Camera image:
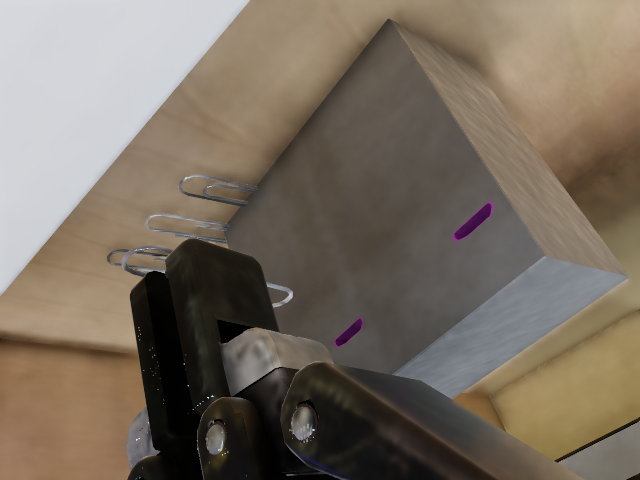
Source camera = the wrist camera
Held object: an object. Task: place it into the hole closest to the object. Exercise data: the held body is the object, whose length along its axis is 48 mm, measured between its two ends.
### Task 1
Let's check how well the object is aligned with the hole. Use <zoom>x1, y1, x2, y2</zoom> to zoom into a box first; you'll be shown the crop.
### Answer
<zoom>240, 230, 400, 390</zoom>
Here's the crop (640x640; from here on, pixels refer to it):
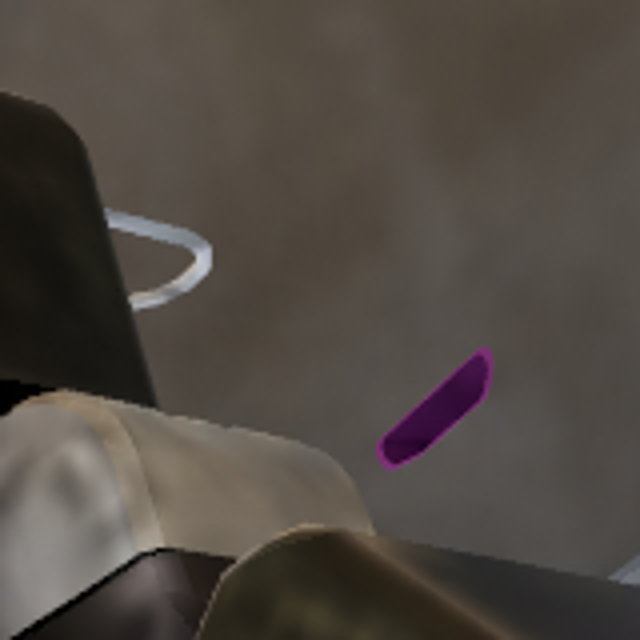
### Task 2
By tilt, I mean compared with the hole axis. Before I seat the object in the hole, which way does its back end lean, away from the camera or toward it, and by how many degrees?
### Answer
Toward the camera, by 7 degrees.
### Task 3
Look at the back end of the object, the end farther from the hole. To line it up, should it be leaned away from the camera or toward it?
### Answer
Away
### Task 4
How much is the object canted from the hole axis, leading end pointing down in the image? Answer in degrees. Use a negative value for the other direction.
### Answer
7
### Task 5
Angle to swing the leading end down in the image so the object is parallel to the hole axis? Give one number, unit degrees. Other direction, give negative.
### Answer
-7
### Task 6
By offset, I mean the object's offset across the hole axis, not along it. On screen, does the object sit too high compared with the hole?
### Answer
Yes
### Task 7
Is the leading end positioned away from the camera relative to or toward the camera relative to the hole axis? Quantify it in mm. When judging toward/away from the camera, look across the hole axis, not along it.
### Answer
Away, 4 mm
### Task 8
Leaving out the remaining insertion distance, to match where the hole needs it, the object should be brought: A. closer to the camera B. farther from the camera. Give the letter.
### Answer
A
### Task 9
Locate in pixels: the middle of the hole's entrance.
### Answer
(436, 414)
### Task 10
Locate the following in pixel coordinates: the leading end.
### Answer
(190, 284)
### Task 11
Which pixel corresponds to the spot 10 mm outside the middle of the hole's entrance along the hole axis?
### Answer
(325, 408)
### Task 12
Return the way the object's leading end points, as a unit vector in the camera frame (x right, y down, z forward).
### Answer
[0.66, 0.26, 0.71]
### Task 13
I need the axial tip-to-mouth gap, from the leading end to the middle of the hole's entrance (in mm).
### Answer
19 mm
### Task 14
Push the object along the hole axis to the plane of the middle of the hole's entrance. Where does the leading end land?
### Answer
(406, 306)
